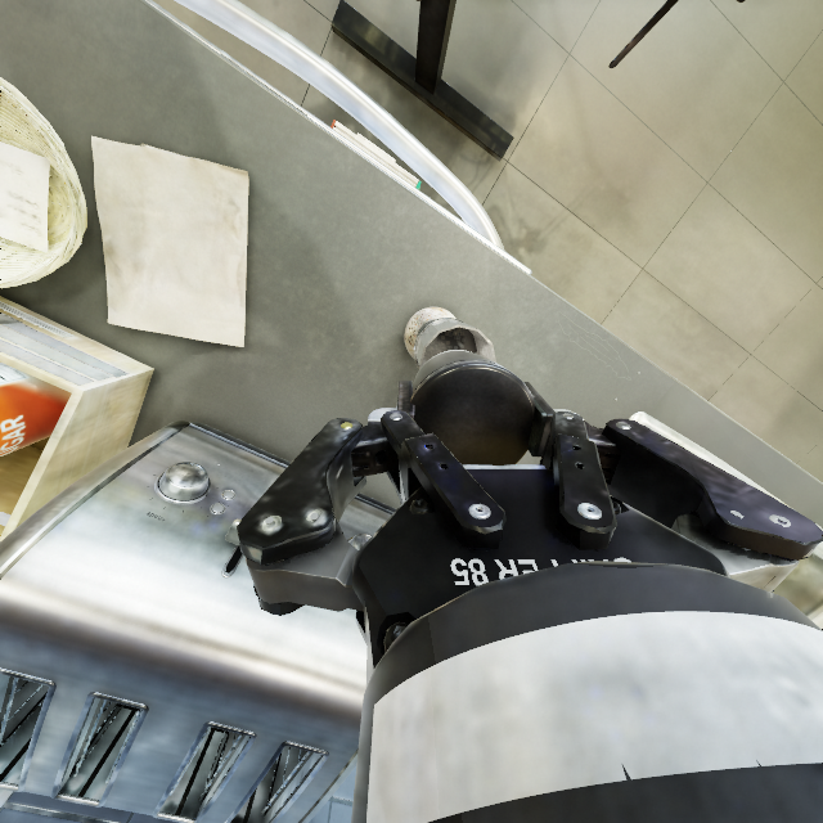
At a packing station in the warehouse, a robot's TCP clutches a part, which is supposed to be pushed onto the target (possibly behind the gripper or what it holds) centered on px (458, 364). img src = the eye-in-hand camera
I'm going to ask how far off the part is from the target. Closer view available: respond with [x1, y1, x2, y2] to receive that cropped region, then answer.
[360, 270, 540, 450]
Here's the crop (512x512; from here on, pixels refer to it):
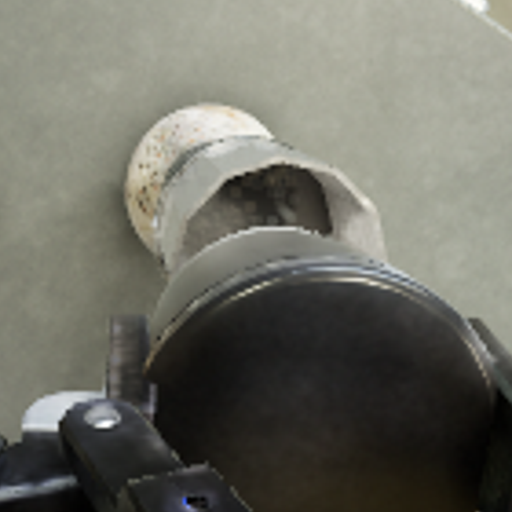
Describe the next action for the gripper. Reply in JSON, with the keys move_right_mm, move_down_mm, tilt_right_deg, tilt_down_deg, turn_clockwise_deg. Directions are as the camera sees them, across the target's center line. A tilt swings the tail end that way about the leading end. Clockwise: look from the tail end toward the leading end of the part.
{"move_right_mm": 5.5, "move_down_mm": -11.9, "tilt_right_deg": 2, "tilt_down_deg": -2, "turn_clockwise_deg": 0}
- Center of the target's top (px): [279, 268]
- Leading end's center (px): [269, 346]
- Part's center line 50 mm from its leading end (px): [311, 448]
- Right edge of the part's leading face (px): [389, 346]
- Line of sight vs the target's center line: 16 degrees
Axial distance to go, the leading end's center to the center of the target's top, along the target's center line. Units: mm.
Can't tell exactly from this far: probably 13 to 35 mm. A closer look would help.
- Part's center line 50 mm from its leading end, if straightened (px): [323, 437]
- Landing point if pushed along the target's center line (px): [253, 320]
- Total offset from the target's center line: 13 mm
